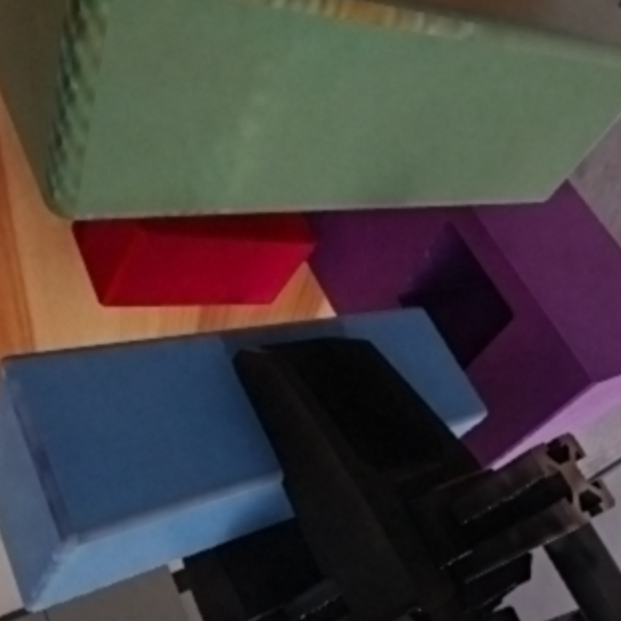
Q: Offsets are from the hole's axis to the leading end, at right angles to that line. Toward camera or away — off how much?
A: 4.1 mm toward the camera.

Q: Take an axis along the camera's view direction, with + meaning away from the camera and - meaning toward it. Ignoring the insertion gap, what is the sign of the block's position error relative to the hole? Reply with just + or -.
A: -

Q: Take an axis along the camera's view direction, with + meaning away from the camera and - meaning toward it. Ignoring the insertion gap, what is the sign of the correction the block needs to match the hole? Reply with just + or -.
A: +

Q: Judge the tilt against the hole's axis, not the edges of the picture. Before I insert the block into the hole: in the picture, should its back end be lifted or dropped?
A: Dropped

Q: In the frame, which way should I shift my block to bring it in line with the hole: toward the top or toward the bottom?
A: top

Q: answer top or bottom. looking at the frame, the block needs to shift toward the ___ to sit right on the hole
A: top

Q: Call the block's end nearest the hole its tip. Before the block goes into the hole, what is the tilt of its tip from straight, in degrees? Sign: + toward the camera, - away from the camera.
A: -9°

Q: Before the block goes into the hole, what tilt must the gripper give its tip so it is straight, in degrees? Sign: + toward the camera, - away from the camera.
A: +9°

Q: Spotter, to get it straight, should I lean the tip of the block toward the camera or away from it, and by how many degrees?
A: Toward the camera, 9°
